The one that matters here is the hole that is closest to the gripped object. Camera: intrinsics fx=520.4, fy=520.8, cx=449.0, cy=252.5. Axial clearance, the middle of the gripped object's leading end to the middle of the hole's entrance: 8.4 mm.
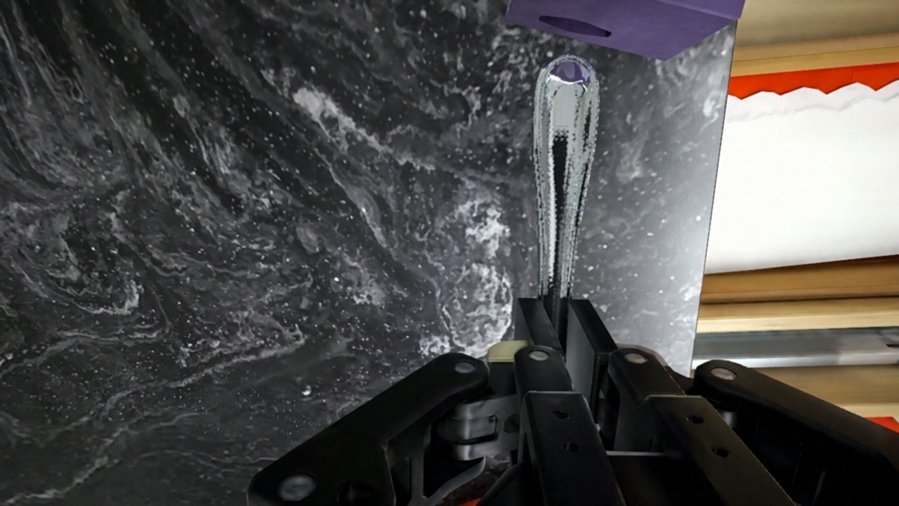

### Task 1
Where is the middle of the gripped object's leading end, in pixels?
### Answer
[568, 53]
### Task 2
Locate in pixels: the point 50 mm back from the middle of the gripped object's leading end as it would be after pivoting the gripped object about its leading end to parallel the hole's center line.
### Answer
[527, 216]
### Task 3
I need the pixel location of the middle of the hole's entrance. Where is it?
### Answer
[574, 26]
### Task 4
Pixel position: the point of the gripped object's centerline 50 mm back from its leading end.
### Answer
[560, 220]
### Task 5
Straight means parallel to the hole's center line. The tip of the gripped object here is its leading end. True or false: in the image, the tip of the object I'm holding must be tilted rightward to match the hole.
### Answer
True
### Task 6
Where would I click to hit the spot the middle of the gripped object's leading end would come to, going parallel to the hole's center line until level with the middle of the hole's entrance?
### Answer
[575, 24]
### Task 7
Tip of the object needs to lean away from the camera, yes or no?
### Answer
Yes
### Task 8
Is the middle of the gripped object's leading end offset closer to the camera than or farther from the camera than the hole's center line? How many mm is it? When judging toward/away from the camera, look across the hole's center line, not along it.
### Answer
closer, 1.6 mm
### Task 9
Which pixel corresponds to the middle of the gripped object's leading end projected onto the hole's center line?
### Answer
[567, 54]
